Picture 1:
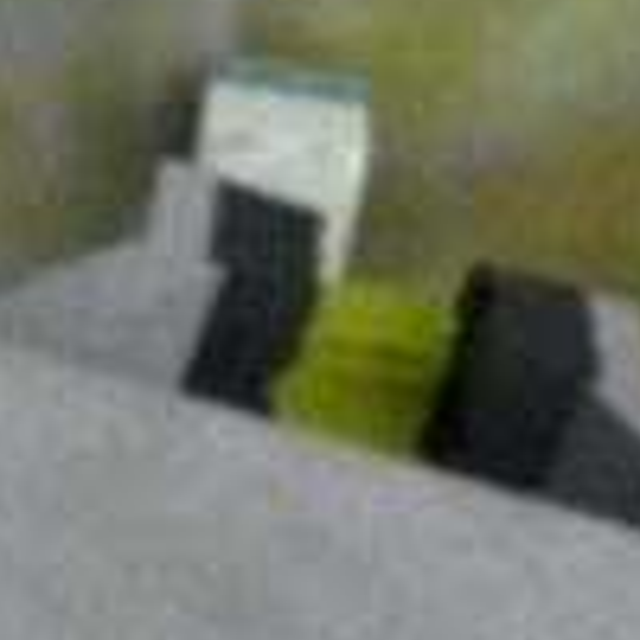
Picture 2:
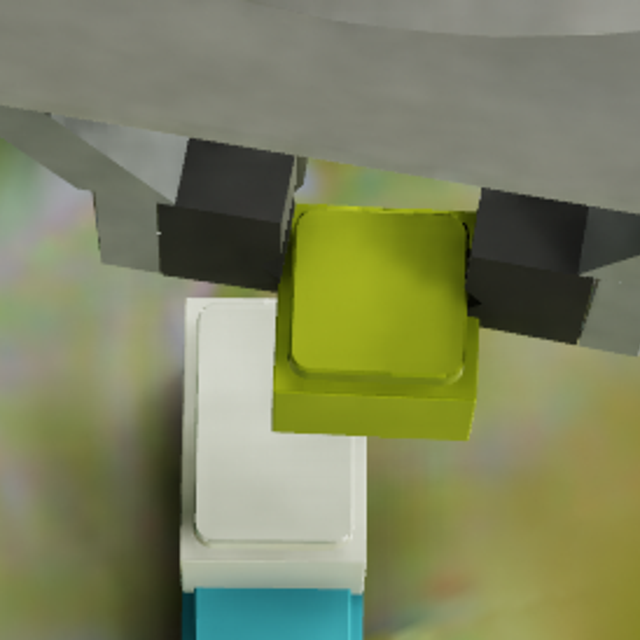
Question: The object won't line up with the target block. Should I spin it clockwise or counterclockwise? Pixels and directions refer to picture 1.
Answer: Spin it 2° counterclockwise.

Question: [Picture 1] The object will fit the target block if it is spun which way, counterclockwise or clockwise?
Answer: counterclockwise

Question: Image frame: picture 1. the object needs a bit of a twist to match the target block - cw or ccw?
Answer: ccw

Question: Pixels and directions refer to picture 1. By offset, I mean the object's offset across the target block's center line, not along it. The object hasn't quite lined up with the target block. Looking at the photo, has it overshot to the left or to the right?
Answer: It has overshot to the right.

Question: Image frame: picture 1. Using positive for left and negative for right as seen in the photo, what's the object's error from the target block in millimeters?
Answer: -7.9 mm

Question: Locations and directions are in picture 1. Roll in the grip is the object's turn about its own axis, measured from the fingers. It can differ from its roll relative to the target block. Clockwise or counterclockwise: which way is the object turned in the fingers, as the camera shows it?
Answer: counterclockwise
